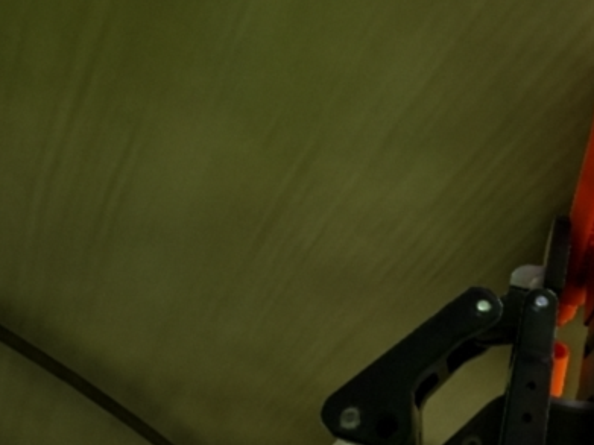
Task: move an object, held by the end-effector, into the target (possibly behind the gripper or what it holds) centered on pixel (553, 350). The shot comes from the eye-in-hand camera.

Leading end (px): (557, 328)
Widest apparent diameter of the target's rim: 24 px
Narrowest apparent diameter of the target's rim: 14 px
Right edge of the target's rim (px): (565, 351)
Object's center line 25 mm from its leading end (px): (570, 283)
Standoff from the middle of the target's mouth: 14 mm
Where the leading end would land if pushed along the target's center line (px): (553, 351)
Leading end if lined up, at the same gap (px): (557, 326)
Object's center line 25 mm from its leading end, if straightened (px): (564, 281)
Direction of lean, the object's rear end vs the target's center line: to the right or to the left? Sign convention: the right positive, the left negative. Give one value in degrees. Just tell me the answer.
+7
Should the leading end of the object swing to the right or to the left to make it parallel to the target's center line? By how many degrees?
7° right
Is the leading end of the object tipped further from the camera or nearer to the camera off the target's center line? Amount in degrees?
1° further
